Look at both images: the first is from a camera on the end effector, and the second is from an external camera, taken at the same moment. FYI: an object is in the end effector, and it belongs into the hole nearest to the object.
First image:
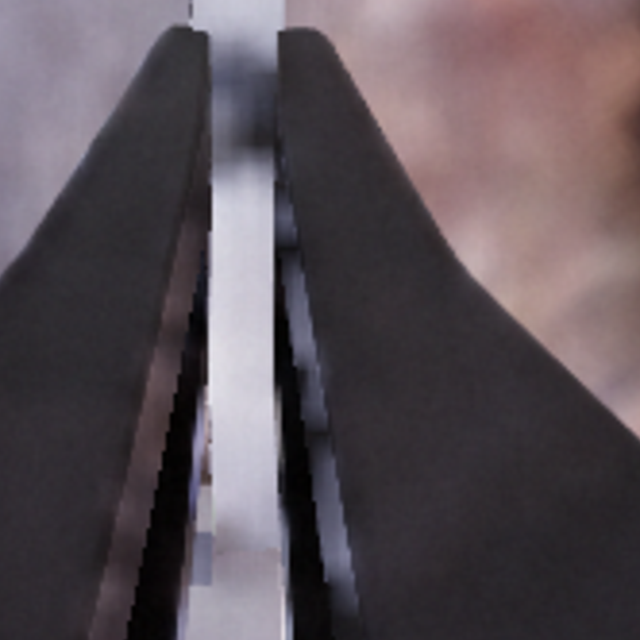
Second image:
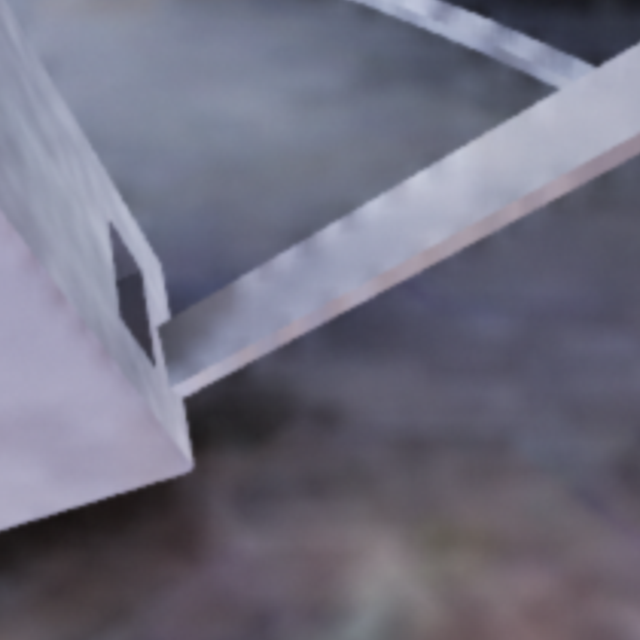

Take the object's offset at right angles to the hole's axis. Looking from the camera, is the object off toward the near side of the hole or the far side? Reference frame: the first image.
Near side
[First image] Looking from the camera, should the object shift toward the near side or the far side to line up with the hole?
Far side
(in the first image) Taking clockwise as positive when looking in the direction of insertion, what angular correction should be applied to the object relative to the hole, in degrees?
6°
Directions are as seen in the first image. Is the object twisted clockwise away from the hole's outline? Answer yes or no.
No
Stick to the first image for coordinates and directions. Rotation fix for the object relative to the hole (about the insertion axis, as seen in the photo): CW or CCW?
CW
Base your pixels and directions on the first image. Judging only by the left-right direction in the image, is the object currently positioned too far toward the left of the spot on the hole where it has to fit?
No
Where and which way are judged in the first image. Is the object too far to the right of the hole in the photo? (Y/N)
Y
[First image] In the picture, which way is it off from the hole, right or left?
right
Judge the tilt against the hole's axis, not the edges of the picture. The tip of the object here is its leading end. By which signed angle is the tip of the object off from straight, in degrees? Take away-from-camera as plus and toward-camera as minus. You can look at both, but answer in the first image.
+13°
